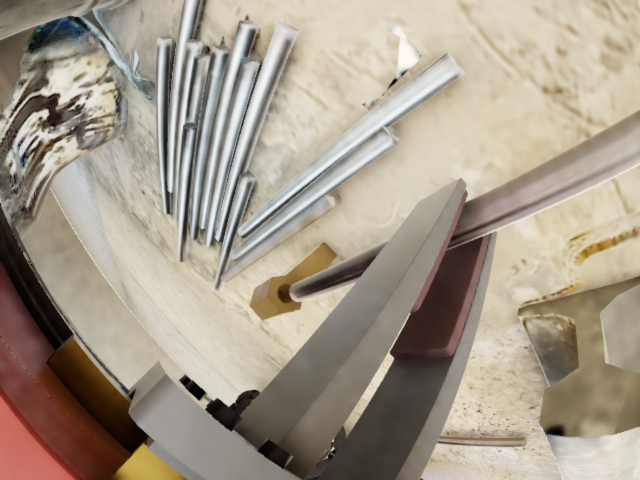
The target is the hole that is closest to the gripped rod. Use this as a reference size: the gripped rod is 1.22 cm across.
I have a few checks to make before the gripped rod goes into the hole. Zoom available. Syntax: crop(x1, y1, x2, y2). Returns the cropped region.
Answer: crop(250, 240, 350, 340)
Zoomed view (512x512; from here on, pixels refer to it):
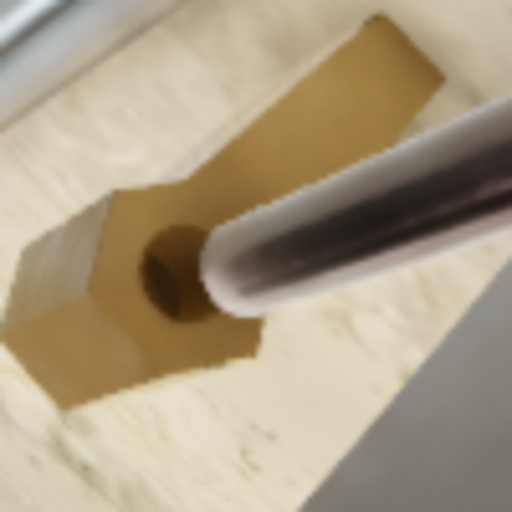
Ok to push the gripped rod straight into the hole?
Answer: Not yet. Swing the gripped rod's tail end 2.4° away from the camera, pivoting on its leading end. Shift the gripped rod 2.4 mm up in the image and 3.2 mm towards the camera. Then guide it straight in.
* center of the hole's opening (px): (187, 273)
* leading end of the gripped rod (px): (241, 269)
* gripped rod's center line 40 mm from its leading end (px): (410, 203)
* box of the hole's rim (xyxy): [140, 224, 232, 324]
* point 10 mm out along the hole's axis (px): (222, 257)
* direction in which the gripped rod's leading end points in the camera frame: [-0.51, 0.32, 0.80]
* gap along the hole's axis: 7.6 mm
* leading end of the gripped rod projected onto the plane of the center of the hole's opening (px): (214, 281)
